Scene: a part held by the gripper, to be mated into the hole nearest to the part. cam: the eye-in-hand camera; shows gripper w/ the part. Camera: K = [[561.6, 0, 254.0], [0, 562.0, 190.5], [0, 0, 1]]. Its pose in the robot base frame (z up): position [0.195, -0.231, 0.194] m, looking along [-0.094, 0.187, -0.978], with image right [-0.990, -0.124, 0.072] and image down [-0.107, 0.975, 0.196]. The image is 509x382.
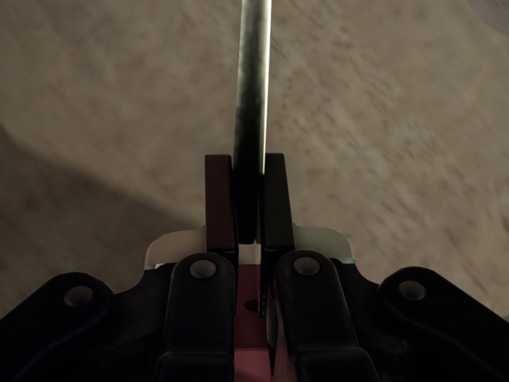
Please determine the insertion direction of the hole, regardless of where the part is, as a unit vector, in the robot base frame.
[-0.09, 0.95, -0.30]
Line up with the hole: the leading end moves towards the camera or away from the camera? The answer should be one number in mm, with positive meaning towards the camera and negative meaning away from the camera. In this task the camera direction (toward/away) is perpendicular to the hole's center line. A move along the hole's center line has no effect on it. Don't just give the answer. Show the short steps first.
Leading end at x=244, y=243, hole at x=266, y=306
Gap along the axis ≈ 18.1 mm
Pushed straight in, it lands at x=242, y=299
Its miss has a component of 5.6 px away from the camera
Scale that way ≈ 2.48 px/mm
Offset = 5.6 / 2.48 = 2.3 mm
Answer: 2.3
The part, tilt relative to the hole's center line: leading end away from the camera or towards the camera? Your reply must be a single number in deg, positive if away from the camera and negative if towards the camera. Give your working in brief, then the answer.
If it were straight, the part would be seen about 56° from end-on
It's seen about 50° from end-on
Its tail end leans 56 - 50 = 6° towards the camera, so its leading end points away from the camera
Answer: 6
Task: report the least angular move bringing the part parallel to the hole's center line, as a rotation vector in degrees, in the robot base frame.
[6, 1, 0]
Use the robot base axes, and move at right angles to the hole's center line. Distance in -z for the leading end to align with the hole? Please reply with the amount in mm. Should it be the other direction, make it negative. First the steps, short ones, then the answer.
Move right ≈ 6.4 mm, along [-0.99, -0.07, 0.09]
Move away from the camera ≈ -2.2 mm, along [-0.07, -0.31, -0.95]
z: 6.4 × 0.09 + -2.2 × -0.95 = 2.7 mm
Answer: -2.7
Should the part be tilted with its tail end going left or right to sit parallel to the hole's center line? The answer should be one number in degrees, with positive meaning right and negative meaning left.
0
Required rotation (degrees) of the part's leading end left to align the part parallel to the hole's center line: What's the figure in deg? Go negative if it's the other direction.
0
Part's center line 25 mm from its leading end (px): x=249, y=158
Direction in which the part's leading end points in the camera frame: [-0.05, 0.82, 0.57]
